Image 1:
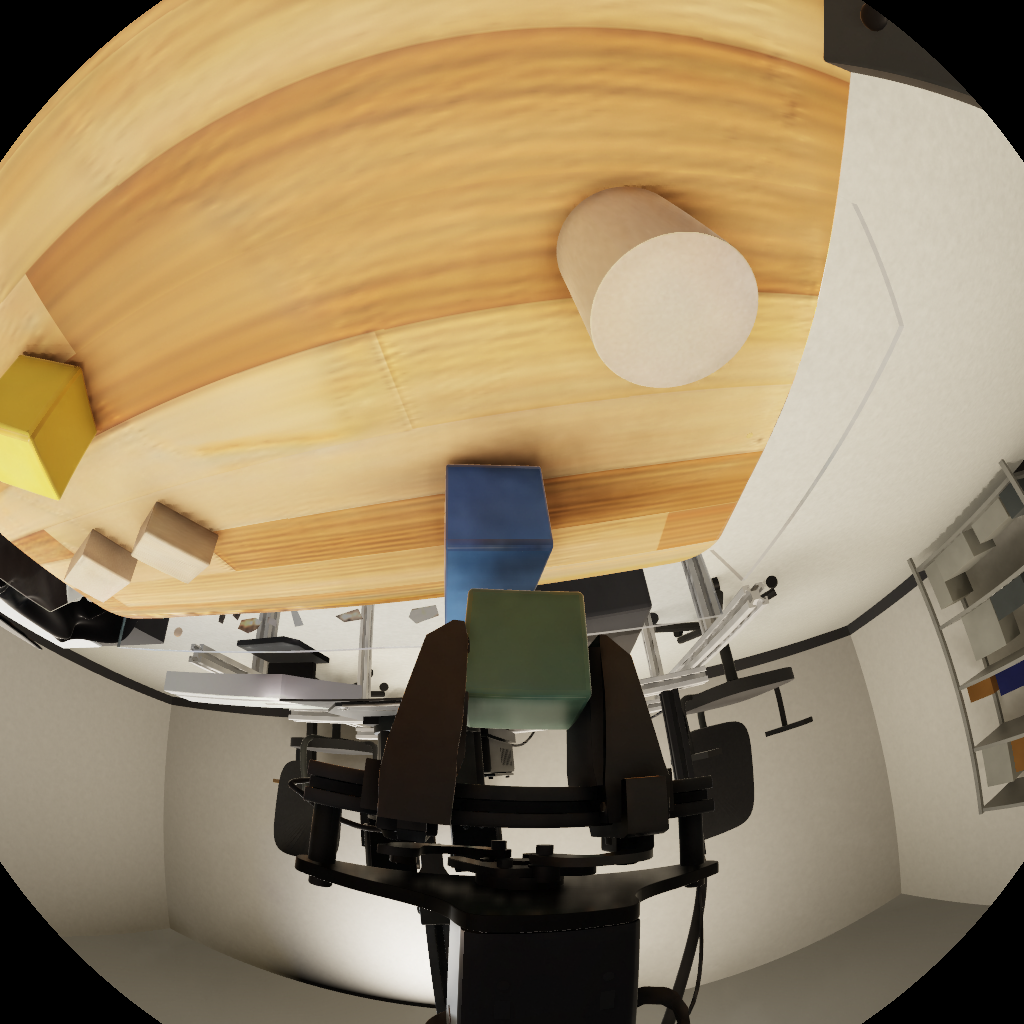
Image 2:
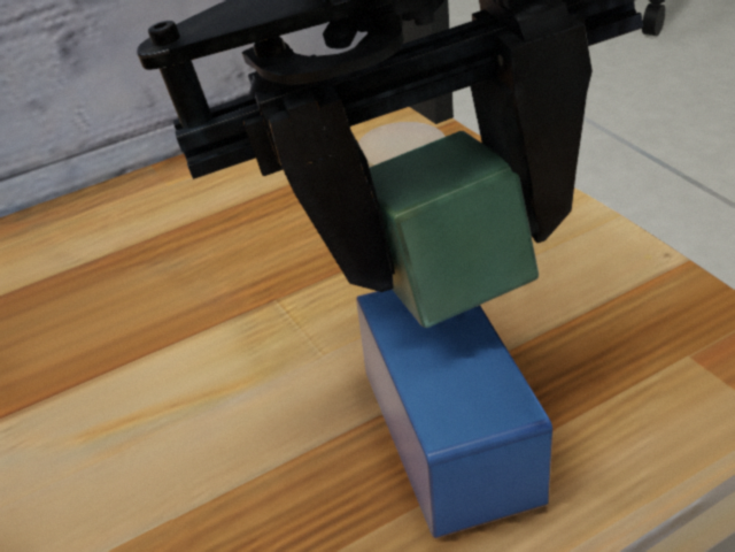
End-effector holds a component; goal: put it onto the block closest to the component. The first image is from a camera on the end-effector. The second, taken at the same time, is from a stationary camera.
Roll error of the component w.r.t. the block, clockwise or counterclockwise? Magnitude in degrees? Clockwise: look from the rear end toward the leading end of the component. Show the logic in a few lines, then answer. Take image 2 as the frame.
Across its leading end, its midline runs from (401, 303) to (513, 255)
Matched to the block, that would run from (399, 300) to (515, 257)
So it's rolled about 6° counterclockwise
=> 6 degrees counterclockwise
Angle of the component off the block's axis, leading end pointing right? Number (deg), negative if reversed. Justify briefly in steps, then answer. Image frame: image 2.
Leading end at (457, 279)
30 mm back along its center line: (430, 170)
If it were straight, that would be at (452, 173)
The difference has a component of 22.4 px left
At about 4.48 px/mm, that's 22.4 / 4.48 = 5.0 mm
Its rear end leans asin(5.0 / 30) = 10° that way, so its leading end points right
=> +10
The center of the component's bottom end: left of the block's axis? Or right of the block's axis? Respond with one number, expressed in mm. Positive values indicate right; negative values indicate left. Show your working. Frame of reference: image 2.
Leading end at (457, 279), block at (444, 352)
Gap along the axis ≈ 11.9 mm
Pushed straight on, it lands at (459, 316)
Its miss has a component of 16.7 px right
Scale that way ≈ 4.1 px/mm
Offset = 16.7 / 4.1 = 4.1 mm
=> +4.1
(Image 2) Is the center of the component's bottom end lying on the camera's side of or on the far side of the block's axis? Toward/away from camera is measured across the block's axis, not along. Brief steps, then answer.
Image 2: leading end at (457, 279), block at (444, 352)
Image 1: leading end at (523, 616), block at (490, 595)
Let g be the gap along the axis, d the offset away from image 2's camera, and s the offset to the right in image 2
s ≈ 4.1 mm
In image 2 it looks 17.5 mm out along the axis: 0.74 g + 0.68 d - 0.01 s = 17.5
In image 1 it looks 6.7 mm out along the axis: 0.91 g - 0.38 d + 0.17 s = 6.7
Solving: g = 11.9 mm, d = 12.8 mm
=> Far side
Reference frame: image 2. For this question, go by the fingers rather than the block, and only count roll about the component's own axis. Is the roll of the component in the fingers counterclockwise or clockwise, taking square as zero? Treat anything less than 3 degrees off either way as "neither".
Counterclockwise
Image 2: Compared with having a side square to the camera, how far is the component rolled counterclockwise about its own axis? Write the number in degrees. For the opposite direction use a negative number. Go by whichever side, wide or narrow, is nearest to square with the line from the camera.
+17
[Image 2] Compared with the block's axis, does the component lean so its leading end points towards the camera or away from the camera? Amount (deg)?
6 degrees towards
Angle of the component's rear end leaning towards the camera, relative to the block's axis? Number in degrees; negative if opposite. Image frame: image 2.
-6
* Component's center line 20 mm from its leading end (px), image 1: (522, 680)
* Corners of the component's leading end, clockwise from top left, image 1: (468, 585), (583, 589), (568, 640), (472, 637)
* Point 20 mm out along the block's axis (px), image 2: (440, 287)
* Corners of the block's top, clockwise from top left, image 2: (354, 293), (459, 267), (554, 423), (426, 459)
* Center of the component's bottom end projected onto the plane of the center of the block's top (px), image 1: (519, 579)
